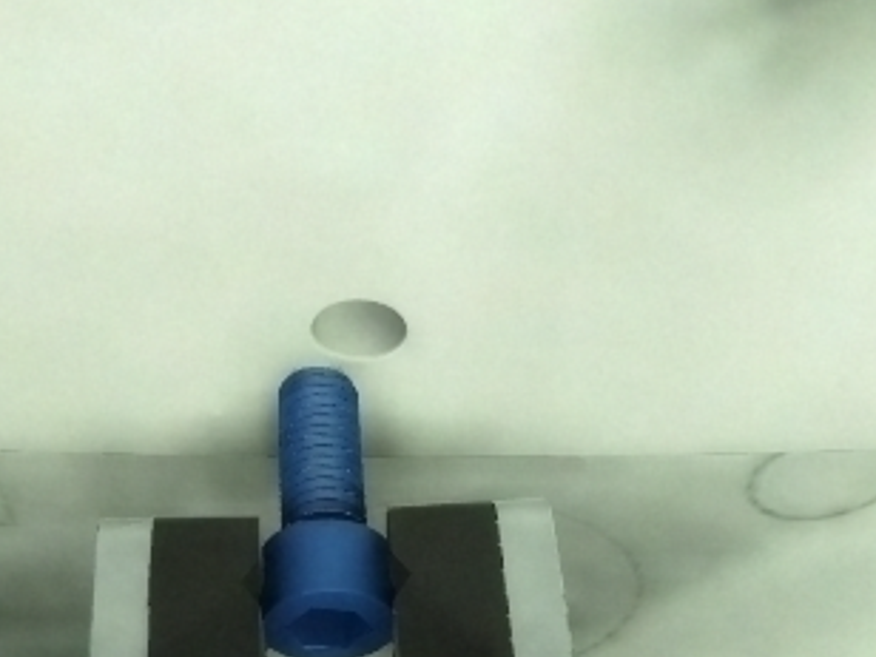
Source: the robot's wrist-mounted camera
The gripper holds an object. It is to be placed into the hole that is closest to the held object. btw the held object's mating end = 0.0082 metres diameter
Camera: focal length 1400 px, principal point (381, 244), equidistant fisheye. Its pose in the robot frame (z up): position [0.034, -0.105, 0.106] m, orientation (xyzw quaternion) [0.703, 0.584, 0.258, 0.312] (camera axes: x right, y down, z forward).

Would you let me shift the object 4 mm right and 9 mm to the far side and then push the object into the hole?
Not yet. That move goes the wrong way. Tilt the object's back end 4 deg left and 5 deg to the far side, pivoting on its leading end. Move the object 4 mm right and 9 mm to the near side. Then slide it straight in.
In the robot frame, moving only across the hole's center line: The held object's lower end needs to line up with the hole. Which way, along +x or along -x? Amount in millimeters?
-x, 8 mm
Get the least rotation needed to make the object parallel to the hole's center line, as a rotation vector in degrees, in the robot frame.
[5, 4, 0]
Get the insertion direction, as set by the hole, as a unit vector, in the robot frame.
[0.00, 0.00, -1.00]
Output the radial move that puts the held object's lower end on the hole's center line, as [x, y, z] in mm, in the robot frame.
[-7.6, 5.7, 0.0]
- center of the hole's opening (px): (358, 332)
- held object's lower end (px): (318, 392)
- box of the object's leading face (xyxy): [278, 366, 357, 418]
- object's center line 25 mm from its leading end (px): (330, 600)
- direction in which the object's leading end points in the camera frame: [-0.07, -0.68, 0.73]
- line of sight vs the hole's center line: 51 deg
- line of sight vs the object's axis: 49 deg
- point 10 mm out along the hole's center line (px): (357, 416)
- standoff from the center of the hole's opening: 1 mm
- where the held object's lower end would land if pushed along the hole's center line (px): (318, 384)
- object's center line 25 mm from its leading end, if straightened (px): (310, 611)
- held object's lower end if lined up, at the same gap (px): (358, 341)
